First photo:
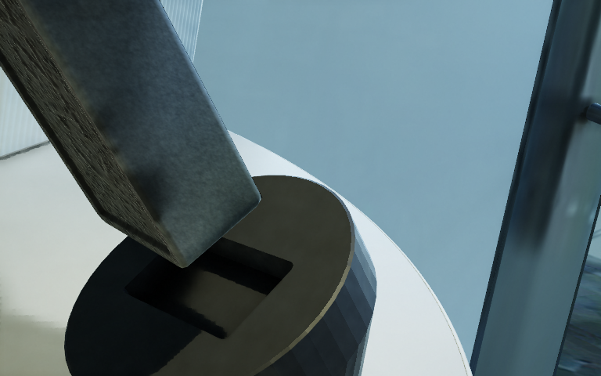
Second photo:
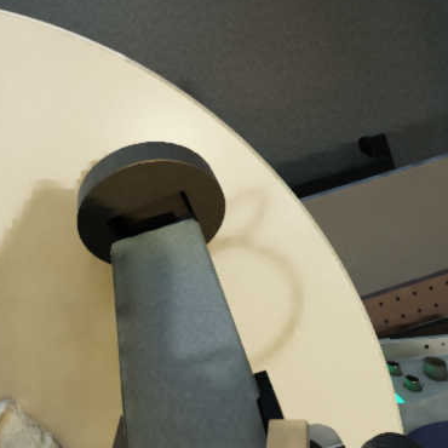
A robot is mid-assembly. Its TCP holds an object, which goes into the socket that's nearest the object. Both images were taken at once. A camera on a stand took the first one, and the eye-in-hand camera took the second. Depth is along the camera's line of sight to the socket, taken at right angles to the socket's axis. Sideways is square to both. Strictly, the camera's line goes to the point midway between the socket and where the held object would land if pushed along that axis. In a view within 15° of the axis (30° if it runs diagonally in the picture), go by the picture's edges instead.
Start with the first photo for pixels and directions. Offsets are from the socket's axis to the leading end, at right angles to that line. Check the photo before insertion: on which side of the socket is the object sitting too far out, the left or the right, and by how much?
The right, 3.7 mm
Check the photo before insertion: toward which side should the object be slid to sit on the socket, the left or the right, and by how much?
The left, 3.7 mm
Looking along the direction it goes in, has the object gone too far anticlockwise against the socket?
No
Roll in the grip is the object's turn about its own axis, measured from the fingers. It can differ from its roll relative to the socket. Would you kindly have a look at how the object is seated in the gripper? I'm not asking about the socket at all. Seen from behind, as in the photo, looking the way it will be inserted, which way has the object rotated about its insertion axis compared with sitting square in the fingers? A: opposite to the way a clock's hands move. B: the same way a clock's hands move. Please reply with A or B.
B
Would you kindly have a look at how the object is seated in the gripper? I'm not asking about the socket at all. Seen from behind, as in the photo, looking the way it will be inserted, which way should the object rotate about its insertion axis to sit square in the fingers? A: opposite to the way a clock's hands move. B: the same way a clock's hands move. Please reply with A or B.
A
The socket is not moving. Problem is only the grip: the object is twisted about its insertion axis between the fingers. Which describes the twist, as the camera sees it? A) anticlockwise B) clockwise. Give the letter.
B
